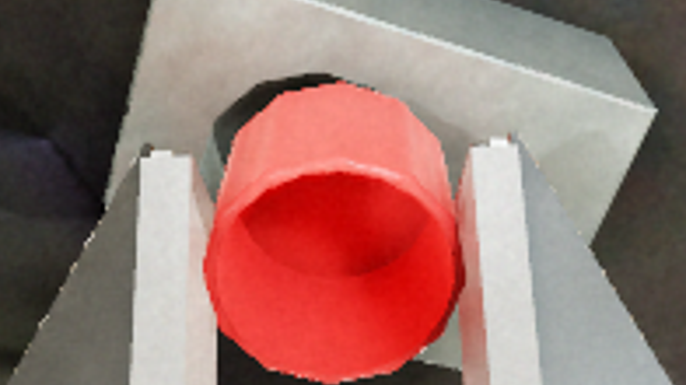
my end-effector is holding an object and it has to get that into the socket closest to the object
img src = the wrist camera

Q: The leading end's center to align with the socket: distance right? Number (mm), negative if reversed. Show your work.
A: Leading end at (336, 185), socket at (314, 178)
Gap along the axis ≈ 3.2 mm
Pushed straight in, it lands at (337, 176)
Its miss has a component of 22.5 px right
Scale that way ≈ 6.14 px/mm
Offset = 22.5 / 6.14 = 3.7 mm
Answer: -3.7
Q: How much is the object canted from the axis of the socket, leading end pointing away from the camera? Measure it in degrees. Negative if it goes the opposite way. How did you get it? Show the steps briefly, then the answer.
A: Leading end at (336, 185)
20 mm back along its center line: (337, 246)
If it were straight, that would be at (335, 252)
The difference has a component of 6.0 px closer to the camera
At about 5.94 px/mm, that's 6.0 / 5.94 = 1.0 mm
Its back end leans asin(1.0 / 20) = 3° that way, so its leading end points farther from the camera
Answer: 3
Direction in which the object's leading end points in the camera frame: [-0.08, -0.43, 0.90]
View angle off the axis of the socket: 28 degrees
